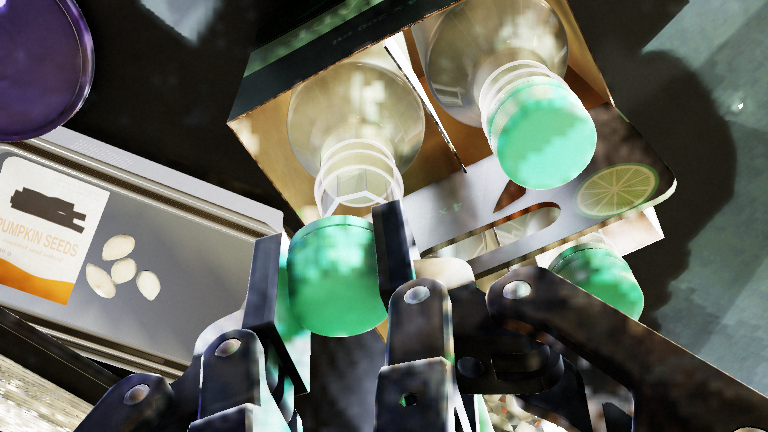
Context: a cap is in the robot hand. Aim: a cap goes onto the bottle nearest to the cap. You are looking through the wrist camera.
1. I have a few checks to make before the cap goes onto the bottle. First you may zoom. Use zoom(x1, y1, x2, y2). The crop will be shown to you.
zoom(270, 120, 470, 320)
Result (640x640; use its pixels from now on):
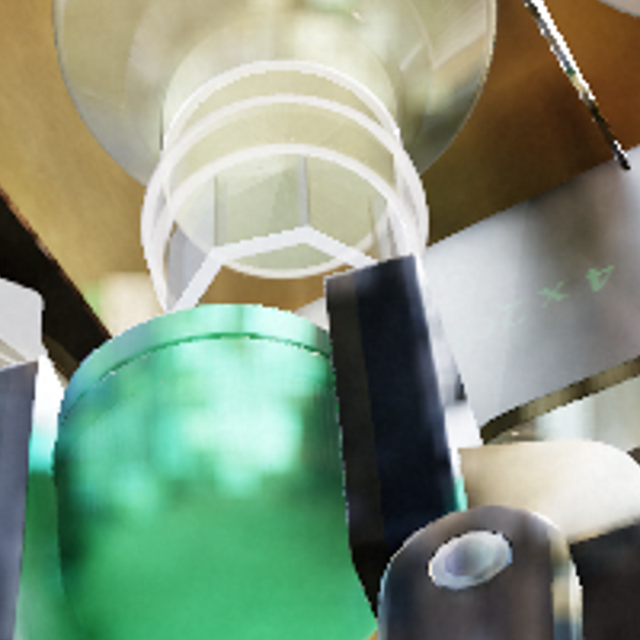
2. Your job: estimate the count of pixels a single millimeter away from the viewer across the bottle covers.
10.3
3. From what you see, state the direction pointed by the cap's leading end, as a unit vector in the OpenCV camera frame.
[-0.12, -0.67, 0.73]
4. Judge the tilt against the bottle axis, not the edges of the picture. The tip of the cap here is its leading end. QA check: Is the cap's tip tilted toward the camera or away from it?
The tip is tilted 12° toward the camera.
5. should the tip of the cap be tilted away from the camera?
yes
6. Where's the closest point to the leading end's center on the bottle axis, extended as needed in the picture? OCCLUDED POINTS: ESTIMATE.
(293, 424)
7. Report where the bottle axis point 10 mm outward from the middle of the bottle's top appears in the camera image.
(292, 400)
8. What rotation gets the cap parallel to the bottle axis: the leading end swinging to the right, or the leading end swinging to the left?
right
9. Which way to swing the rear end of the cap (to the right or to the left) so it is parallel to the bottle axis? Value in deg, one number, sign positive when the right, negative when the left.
-4
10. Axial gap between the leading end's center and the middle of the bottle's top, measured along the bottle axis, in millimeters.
13.5 mm
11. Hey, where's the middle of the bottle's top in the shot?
(289, 336)
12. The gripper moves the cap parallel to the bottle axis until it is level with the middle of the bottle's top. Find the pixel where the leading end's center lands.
(218, 332)
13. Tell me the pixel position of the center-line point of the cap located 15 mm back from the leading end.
(233, 566)
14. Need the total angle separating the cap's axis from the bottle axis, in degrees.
13°
